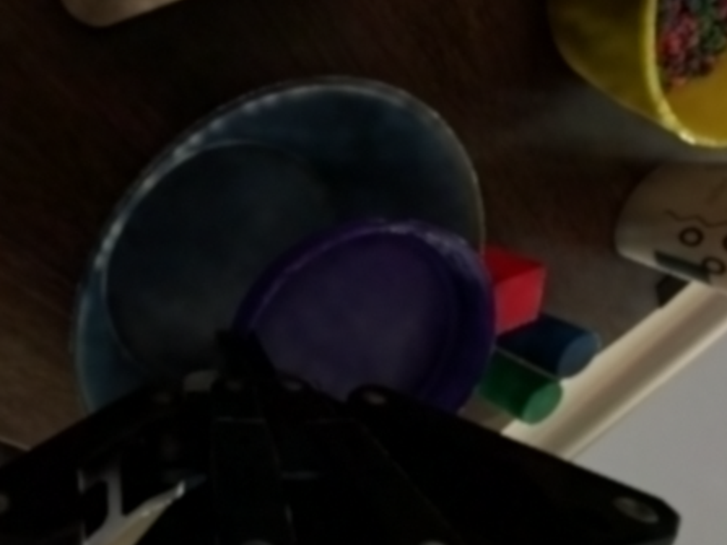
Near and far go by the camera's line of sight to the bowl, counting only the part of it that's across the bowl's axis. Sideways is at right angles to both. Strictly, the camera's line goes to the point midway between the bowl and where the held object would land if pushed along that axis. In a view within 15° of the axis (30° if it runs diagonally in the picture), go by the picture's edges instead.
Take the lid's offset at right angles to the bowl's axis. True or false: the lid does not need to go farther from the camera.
True
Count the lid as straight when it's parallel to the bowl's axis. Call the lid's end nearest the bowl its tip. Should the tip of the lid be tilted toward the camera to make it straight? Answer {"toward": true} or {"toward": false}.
{"toward": true}
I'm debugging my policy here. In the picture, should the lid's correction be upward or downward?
Downward
